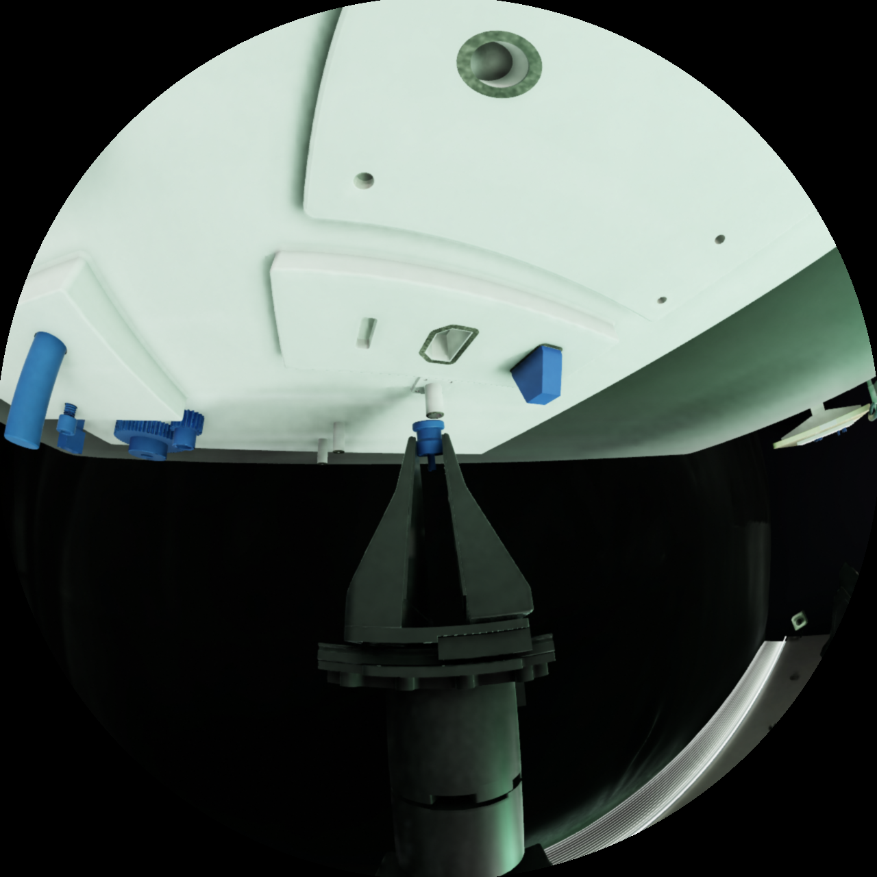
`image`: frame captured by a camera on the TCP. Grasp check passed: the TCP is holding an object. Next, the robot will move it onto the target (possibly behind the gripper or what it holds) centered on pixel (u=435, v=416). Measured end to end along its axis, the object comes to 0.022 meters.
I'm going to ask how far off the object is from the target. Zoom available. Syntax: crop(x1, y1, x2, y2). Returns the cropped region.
crop(380, 390, 480, 490)
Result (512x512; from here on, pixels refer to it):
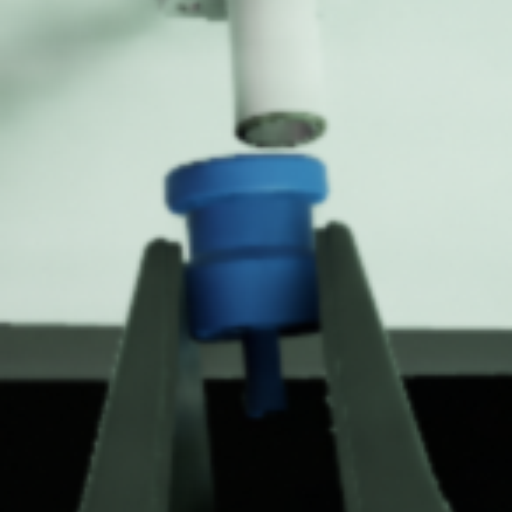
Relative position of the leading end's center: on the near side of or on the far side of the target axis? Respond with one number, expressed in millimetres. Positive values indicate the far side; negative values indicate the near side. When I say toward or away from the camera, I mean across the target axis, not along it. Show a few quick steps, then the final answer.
Leading end at (244, 167), target at (281, 133)
Gap along the axis ≈ 3.0 mm
Pushed straight on, it lands at (242, 135)
Its miss has a component of 1.0 px to the near side
Scale that way ≈ 3.82 px/mm
Offset = 1.0 / 3.82 = 0.3 mm
So: -0.3
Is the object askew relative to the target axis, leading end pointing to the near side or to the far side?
Near side
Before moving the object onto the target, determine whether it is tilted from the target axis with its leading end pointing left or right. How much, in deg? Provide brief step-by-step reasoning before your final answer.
Leading end at (244, 167)
20 mm back along its center line: (264, 391)
If it were straight, that would be at (260, 387)
The difference has a component of 4.1 px right
At about 11.52 px/mm, that's 4.1 / 11.52 = 0.4 mm
Its back end leans asin(0.4 / 20) = 1° that way, so its leading end points left
So: Left, 1°
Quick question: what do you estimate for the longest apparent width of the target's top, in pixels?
94 px
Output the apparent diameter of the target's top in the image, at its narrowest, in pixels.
32 px
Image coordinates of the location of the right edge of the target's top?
(328, 130)
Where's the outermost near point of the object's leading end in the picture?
(242, 151)
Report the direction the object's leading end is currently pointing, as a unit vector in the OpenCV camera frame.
[-0.09, -0.99, 0.14]
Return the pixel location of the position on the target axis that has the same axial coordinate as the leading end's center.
(284, 165)
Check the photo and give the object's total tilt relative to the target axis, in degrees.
8°
